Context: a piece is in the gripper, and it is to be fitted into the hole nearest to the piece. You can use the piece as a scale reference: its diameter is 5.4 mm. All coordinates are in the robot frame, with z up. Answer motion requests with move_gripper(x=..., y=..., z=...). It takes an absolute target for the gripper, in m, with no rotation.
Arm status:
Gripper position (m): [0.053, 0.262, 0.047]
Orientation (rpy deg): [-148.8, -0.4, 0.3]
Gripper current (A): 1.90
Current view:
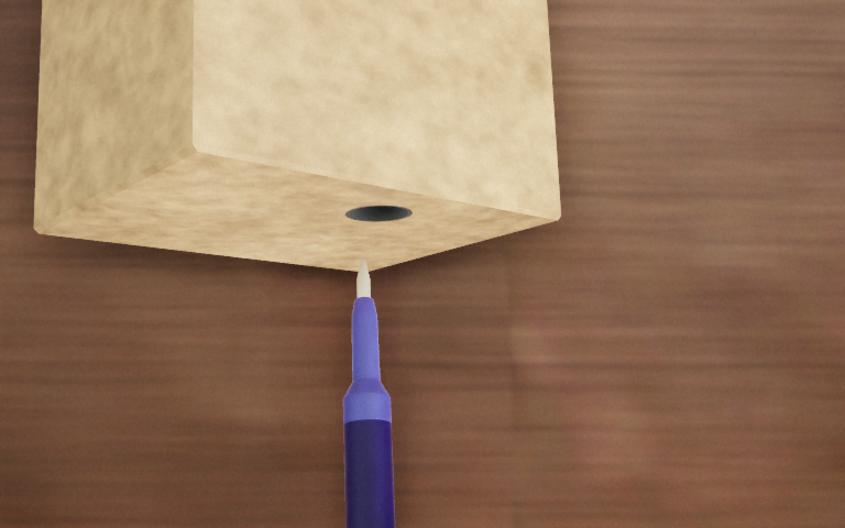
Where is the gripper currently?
[0.053, 0.262, 0.047]
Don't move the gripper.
move_gripper(x=0.053, y=0.262, z=0.047)
